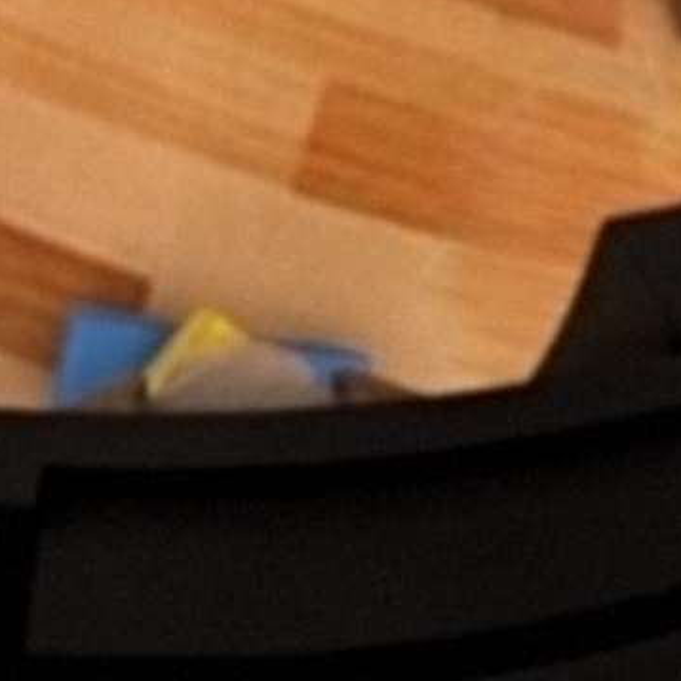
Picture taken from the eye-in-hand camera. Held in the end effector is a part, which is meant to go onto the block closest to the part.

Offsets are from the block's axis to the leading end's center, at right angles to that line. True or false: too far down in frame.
False
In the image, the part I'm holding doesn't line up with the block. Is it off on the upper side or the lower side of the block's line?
upper
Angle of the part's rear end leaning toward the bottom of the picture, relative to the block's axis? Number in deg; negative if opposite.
-1
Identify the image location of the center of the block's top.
(236, 431)
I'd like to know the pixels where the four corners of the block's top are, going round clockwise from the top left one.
(218, 313), (362, 416), (254, 544), (105, 440)
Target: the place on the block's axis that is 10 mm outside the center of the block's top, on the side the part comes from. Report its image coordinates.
(243, 441)
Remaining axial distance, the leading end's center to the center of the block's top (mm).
Unclear when looking along the axis: about 0 to 11 mm. A side view would settle it.
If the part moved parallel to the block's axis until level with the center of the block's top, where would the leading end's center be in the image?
(236, 417)
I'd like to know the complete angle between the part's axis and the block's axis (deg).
7 degrees
